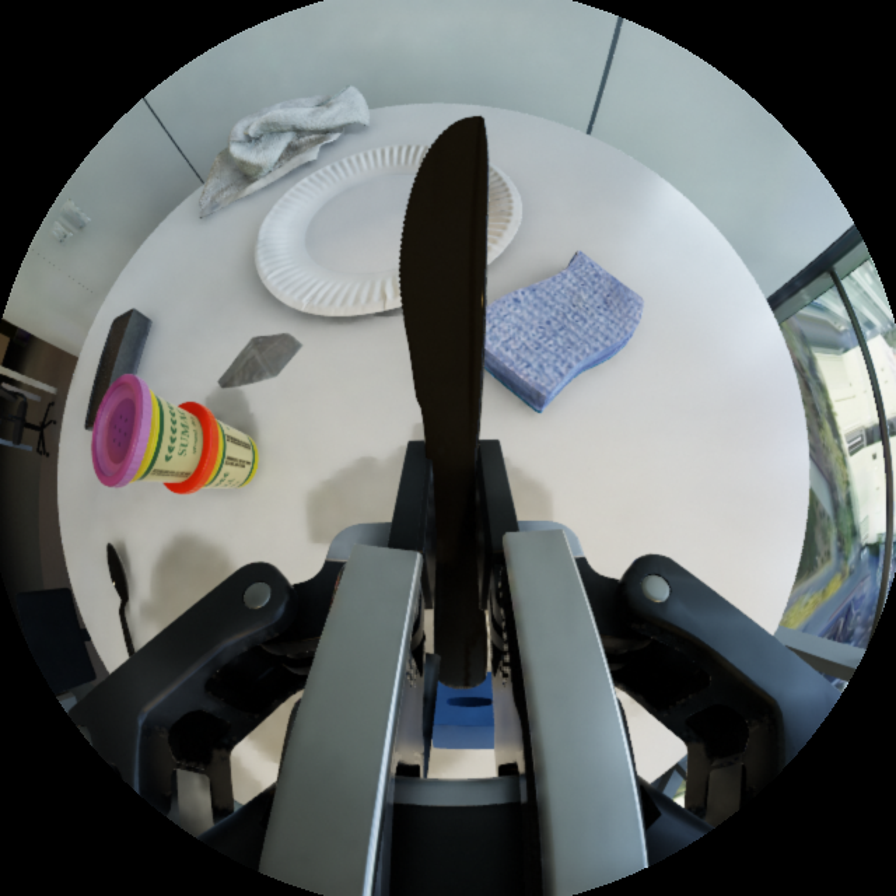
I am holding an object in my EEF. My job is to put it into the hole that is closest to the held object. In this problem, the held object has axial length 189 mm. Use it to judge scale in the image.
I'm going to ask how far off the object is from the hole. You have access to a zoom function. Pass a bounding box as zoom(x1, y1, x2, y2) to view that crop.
zoom(360, 540, 560, 740)
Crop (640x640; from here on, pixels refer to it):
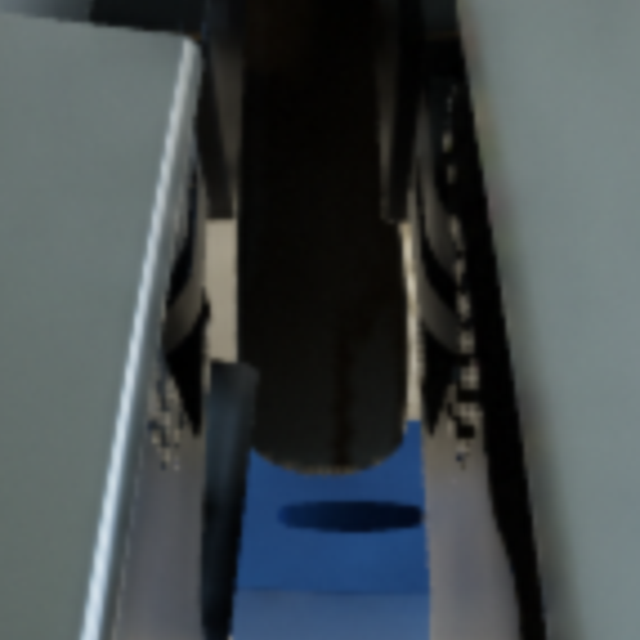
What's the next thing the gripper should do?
Shift the object 4.0 mm to the right and 7.4 mm further from the camera. Then guide it straight in.
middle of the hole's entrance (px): [351, 516]
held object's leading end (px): [324, 470]
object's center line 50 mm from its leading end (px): [323, 221]
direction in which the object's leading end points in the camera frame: [0.03, 0.96, 0.29]
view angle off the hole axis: 28°
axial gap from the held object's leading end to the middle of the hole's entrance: 27.1 mm
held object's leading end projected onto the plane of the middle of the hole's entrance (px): [321, 555]
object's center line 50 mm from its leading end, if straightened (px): [330, 216]
